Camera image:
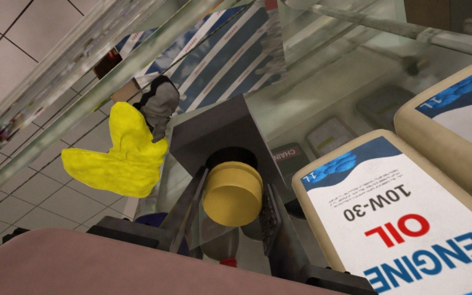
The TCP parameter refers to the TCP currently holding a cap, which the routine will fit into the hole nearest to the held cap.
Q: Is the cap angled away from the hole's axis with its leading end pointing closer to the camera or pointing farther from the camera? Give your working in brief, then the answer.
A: Leading end at x=234, y=184
20 mm back along its center line: x=232, y=202
If it were straight, that would be at x=237, y=205
The difference has a component of 2.8 px closer to the camera
At about 0.84 px/mm, that's 2.8 / 0.84 = 3.3 mm
Its back end leans asin(3.3 / 20) = 9° that way, so its leading end points farther from the camera
So: farther
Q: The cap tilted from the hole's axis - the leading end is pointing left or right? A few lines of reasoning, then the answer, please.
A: Leading end at x=234, y=184
20 mm back along its center line: x=232, y=202
If it were straight, that would be at x=237, y=205
The difference has a component of 5.1 px left
At about 1.36 px/mm, that's 5.1 / 1.36 = 3.7 mm
Its back end leans asin(3.7 / 20) = 11° that way, so its leading end points right
So: right
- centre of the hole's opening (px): x=231, y=167
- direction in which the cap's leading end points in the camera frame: [0.08, -0.49, 0.87]
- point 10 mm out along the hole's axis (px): x=232, y=175
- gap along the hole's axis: 20.0 mm
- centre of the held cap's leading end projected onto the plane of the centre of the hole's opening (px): x=231, y=168
